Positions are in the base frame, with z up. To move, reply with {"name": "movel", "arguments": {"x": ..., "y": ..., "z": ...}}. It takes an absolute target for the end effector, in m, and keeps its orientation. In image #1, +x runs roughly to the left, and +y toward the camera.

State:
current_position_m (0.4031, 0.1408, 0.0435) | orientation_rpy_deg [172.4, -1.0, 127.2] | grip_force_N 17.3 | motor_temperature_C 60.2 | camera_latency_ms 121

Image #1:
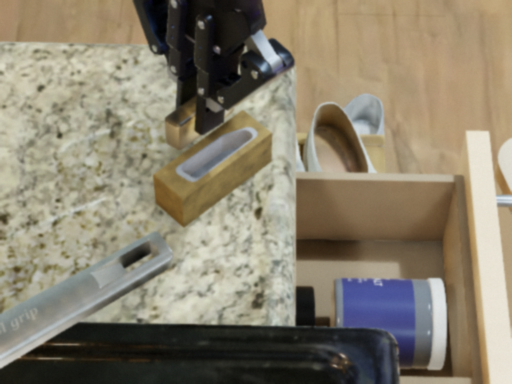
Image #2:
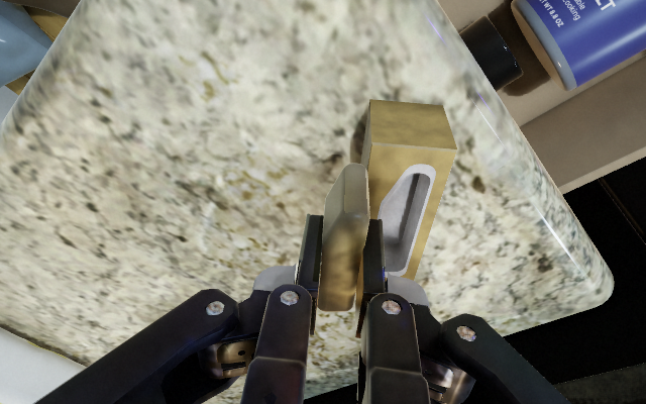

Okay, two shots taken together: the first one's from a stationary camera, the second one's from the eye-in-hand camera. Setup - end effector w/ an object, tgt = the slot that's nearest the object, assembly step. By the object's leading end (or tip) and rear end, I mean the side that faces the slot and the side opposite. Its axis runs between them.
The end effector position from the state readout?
(0.4031, 0.1408, 0.0435)
